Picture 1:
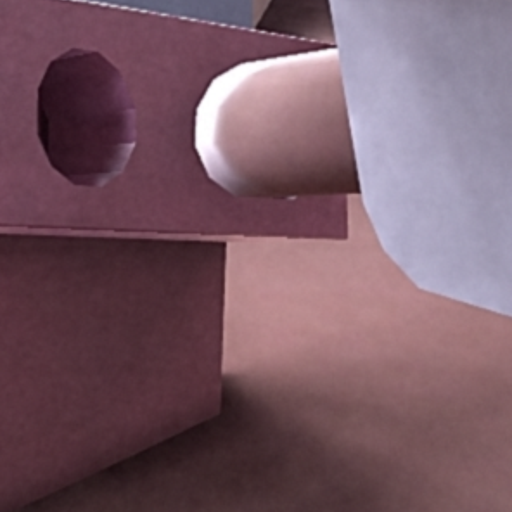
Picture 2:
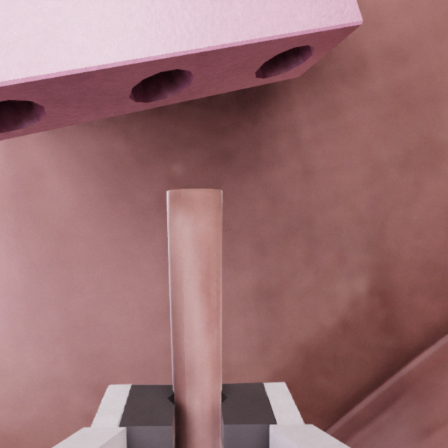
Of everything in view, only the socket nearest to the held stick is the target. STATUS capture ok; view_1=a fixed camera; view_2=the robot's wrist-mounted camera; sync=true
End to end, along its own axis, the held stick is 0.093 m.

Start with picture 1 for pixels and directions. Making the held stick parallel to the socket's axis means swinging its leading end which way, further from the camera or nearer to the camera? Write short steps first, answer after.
If it were straight, the held stick would be seen about 48° from end-on
It's seen about 31° from end-on
Its back end leans 48 - 31 = 17° nearer to the camera, so its leading end points further from the camera
=> Nearer
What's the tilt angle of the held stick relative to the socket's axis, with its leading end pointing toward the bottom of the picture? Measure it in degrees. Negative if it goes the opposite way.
-3
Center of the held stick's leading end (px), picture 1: (253, 130)
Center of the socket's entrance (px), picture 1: (87, 117)
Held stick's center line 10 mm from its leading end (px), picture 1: (318, 131)
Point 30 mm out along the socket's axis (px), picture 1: (319, 84)
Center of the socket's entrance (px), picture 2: (161, 87)
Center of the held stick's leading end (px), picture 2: (194, 190)
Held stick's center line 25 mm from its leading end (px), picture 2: (195, 308)
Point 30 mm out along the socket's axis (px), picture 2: (207, 228)
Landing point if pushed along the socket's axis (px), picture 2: (162, 92)
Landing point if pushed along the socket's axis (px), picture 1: (94, 148)
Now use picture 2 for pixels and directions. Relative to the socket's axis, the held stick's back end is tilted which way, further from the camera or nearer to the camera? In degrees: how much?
0 degrees
